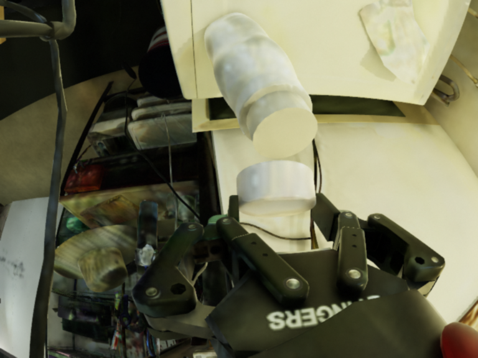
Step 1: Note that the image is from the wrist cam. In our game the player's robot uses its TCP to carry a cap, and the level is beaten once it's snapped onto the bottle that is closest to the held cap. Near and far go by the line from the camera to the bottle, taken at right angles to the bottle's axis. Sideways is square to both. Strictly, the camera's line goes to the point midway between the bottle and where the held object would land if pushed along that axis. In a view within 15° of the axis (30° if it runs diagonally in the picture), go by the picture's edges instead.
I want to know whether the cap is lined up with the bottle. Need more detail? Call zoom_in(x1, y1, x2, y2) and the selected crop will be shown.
zoom_in(210, 60, 380, 230)
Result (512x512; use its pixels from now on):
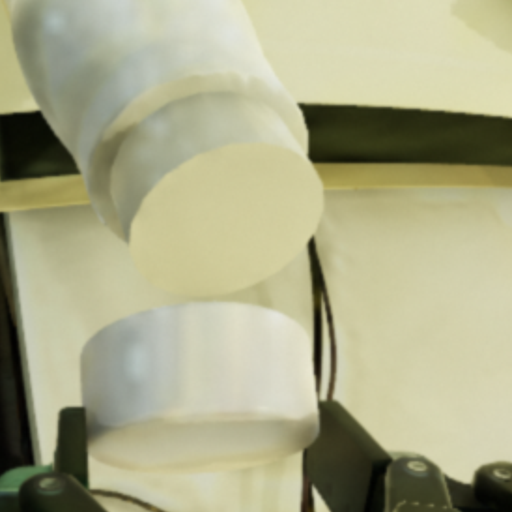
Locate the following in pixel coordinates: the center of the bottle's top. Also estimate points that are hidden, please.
(230, 227)
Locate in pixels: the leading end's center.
(194, 352)
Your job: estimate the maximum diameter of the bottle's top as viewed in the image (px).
205 px
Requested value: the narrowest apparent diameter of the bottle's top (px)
140 px
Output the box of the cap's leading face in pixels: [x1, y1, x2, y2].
[80, 298, 308, 392]
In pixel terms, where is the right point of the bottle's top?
(325, 189)
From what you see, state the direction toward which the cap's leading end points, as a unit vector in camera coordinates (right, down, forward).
[-0.01, -0.92, 0.39]
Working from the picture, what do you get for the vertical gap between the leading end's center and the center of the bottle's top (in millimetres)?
22.0 mm
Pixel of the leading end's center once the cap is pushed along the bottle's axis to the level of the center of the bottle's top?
(173, 292)
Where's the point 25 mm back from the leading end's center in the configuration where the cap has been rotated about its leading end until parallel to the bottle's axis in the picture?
(221, 432)
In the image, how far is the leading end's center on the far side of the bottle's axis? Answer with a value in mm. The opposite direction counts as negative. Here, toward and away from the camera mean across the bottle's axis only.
16.5
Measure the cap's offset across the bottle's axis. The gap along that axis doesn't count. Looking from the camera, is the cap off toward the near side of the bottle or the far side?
Far side
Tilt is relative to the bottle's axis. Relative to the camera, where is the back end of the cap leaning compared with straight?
Away from the camera
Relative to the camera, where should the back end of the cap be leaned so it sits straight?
Toward the camera
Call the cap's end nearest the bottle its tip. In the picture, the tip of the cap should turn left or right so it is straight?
left
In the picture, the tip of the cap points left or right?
right
